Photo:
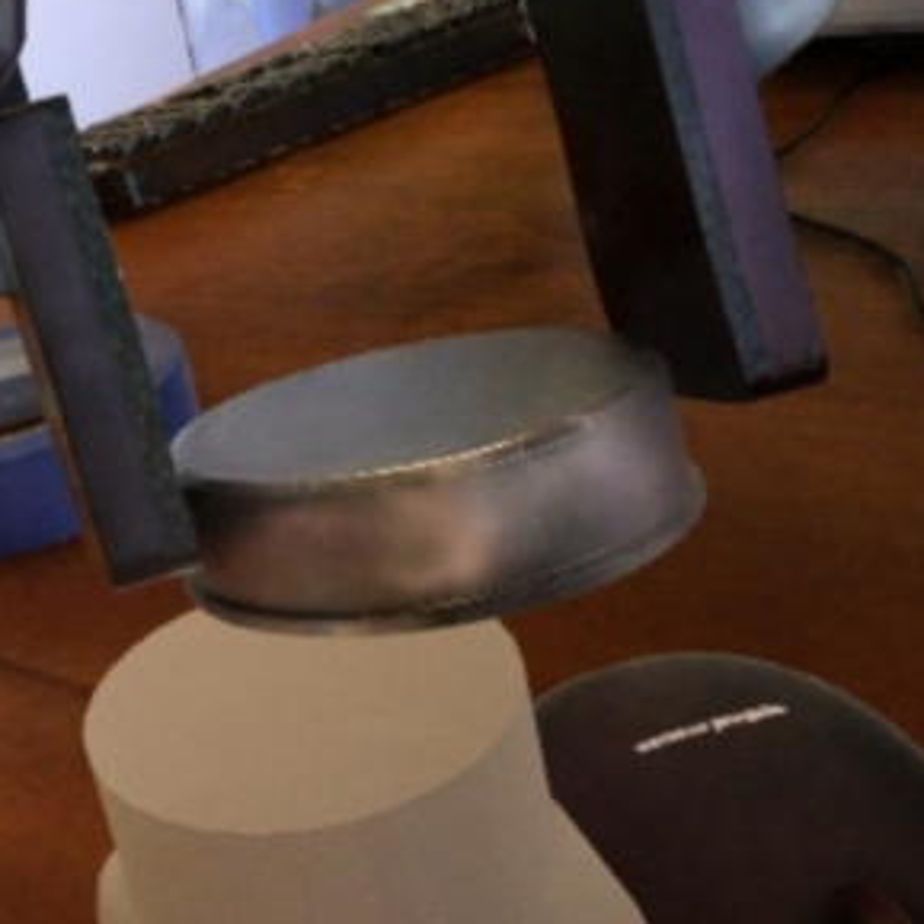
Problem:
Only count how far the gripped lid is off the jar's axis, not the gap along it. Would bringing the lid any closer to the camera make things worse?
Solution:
No
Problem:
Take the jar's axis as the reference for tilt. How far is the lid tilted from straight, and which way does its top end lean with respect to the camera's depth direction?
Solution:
9 degrees, top end away from the camera
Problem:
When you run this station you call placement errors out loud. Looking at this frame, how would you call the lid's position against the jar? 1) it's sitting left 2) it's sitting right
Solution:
2
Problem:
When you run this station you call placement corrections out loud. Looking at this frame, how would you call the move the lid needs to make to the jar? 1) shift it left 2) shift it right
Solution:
1
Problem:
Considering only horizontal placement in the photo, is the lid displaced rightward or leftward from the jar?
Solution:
It's displaced rightward.
